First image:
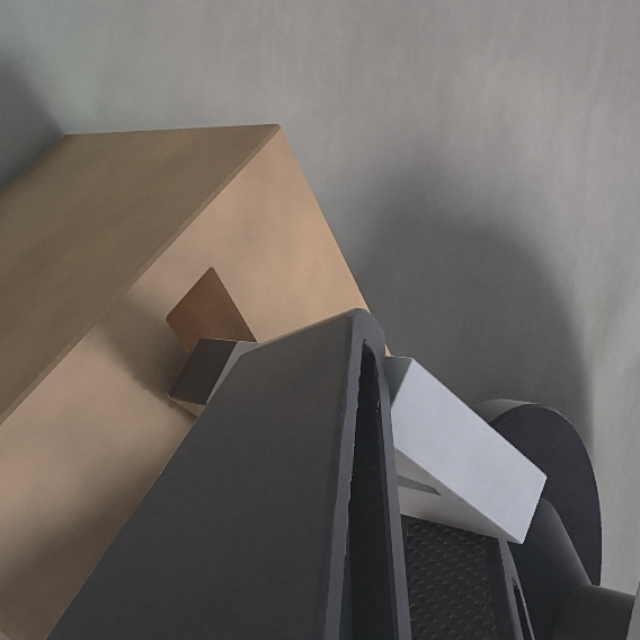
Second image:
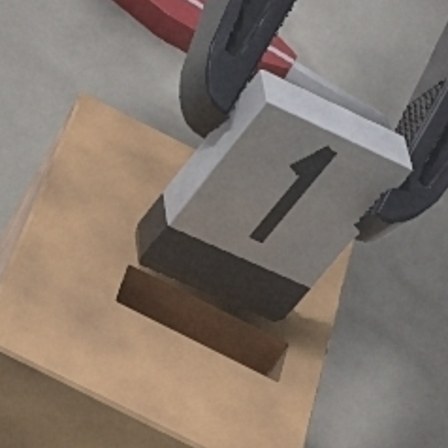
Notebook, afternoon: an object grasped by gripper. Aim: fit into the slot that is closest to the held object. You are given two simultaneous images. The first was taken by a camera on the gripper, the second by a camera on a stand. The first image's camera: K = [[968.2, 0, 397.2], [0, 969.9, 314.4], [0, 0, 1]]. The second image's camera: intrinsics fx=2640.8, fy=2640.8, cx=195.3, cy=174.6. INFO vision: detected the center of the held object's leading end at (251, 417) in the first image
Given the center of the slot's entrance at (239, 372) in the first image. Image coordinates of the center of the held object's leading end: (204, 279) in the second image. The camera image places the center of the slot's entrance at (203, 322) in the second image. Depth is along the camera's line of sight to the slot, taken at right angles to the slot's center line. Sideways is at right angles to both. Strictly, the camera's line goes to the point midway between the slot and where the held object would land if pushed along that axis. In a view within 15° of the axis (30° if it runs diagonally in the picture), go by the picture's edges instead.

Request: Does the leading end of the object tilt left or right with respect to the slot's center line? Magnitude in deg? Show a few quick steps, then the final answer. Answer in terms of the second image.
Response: Leading end at (204, 279)
30 mm back along its center line: (318, 143)
If it were straight, that would be at (293, 140)
The difference has a component of 22.9 px right
At about 6.91 px/mm, that's 22.9 / 6.91 = 3.3 mm
Its back end leans asin(3.3 / 30) = 6° that way, so its leading end points left
Final answer: left, 6°

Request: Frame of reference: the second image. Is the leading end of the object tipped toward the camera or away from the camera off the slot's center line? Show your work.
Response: If it were straight, the object would be seen about 53° from end-on
It's seen about 59° from end-on
Its back end leans 59 - 53 = 6° away from the camera, so its leading end points toward the camera
Final answer: toward

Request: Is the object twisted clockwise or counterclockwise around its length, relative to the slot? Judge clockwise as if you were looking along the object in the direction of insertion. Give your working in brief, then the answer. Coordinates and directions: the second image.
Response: Across its leading end, its midline runs from (133, 249) to (274, 309)
Matched to the slot, that would run from (134, 234) to (274, 324)
So it's rolled about 17° counterclockwise
Final answer: counterclockwise

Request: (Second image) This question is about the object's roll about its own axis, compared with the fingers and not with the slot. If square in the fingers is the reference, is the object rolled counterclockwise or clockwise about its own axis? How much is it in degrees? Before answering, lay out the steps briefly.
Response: Across its leading end, its midline runs from (133, 249) to (274, 309)
Square in the fingers, that would run from (134, 233) to (274, 325)
So it's rolled about 18° counterclockwise
Final answer: counterclockwise, 18°

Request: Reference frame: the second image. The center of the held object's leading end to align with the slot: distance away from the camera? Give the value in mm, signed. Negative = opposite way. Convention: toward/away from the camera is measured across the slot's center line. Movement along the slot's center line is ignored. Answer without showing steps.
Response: -4.1

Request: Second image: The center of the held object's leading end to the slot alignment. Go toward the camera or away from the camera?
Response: toward

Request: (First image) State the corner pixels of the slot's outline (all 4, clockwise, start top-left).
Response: (211, 265), (302, 418), (265, 471), (164, 318)

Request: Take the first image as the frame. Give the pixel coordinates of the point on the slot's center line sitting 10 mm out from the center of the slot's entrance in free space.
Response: (299, 381)

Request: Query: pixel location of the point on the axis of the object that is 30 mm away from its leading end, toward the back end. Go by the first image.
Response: (434, 450)

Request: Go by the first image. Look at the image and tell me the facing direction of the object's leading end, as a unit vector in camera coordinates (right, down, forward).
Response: [-0.72, -0.04, 0.69]

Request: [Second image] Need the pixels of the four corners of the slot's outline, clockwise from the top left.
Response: (128, 263), (288, 344), (278, 383), (114, 301)

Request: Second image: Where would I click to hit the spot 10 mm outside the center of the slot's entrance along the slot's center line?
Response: (231, 278)

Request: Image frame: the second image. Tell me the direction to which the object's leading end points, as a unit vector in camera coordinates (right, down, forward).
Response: [-0.55, 0.68, 0.49]

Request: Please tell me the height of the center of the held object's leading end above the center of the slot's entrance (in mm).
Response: 3.9 mm

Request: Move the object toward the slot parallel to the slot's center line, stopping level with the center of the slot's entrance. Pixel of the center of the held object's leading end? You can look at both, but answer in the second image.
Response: (193, 297)

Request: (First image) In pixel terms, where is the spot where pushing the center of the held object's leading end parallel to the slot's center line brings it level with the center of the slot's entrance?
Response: (228, 412)

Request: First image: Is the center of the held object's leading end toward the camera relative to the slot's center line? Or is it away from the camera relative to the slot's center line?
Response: toward

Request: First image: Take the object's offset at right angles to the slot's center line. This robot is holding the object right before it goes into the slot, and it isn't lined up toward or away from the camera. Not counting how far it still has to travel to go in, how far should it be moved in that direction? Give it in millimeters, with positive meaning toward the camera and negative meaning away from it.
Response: -0.8 mm

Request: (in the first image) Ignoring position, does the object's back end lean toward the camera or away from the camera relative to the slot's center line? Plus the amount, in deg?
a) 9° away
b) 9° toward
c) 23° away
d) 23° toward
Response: b
